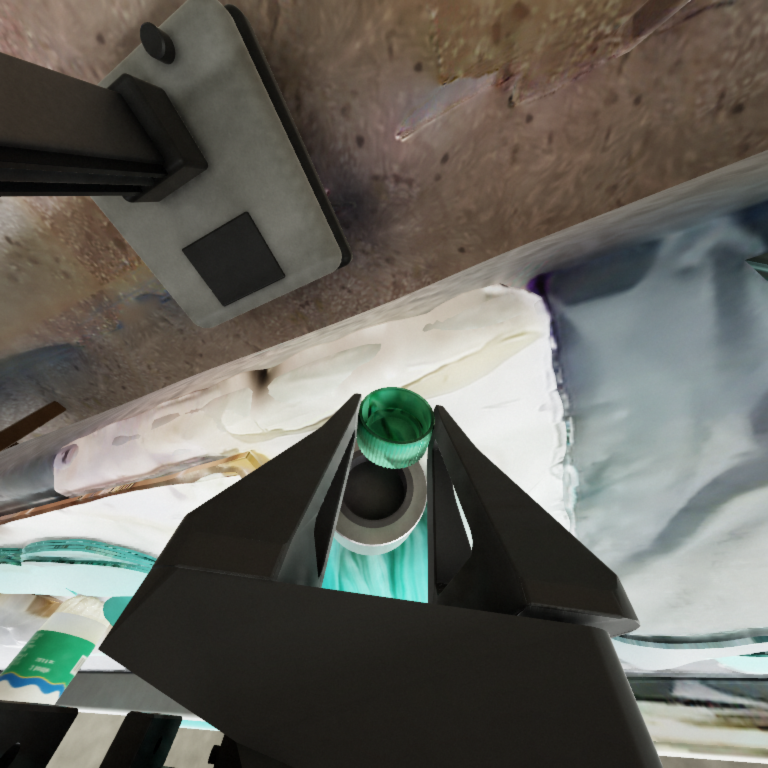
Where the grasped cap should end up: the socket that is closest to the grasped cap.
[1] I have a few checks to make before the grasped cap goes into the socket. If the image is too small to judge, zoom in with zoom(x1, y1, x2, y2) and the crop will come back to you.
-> zoom(280, 330, 490, 540)
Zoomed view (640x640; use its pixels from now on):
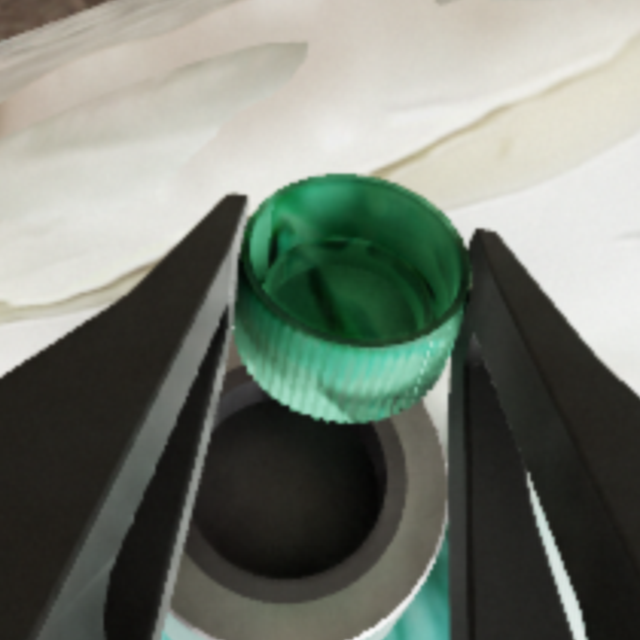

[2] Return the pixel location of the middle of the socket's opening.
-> (286, 469)

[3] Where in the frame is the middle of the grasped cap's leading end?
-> (340, 330)

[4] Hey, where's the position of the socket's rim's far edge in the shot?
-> (303, 376)

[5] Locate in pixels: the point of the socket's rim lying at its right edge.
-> (386, 488)

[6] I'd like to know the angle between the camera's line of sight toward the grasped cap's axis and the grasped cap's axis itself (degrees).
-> 38

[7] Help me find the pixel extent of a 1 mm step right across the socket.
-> 6.1

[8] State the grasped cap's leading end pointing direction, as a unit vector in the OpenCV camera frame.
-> [-0.11, 0.74, 0.67]

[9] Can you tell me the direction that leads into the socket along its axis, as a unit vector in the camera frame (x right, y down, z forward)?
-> [-0.08, 0.63, 0.78]

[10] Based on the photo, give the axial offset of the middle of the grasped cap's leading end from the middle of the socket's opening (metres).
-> 0.0283

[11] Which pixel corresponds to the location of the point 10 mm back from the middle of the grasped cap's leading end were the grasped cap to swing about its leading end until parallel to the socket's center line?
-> (348, 295)

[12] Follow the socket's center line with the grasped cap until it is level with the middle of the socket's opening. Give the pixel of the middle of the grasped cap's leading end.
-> (324, 408)

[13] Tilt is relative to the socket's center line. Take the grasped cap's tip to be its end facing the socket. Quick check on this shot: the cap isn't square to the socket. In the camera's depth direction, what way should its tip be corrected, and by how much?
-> Away from the camera, 9°

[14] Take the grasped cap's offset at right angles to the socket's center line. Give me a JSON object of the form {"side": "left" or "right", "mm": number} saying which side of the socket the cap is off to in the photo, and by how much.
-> {"side": "right", "mm": 4.6}

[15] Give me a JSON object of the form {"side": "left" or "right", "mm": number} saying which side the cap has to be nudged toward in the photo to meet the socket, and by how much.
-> {"side": "left", "mm": 4.6}

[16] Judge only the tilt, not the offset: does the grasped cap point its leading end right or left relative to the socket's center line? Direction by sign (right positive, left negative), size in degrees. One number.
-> 0

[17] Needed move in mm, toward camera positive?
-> 11.4 mm

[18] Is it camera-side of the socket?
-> No.
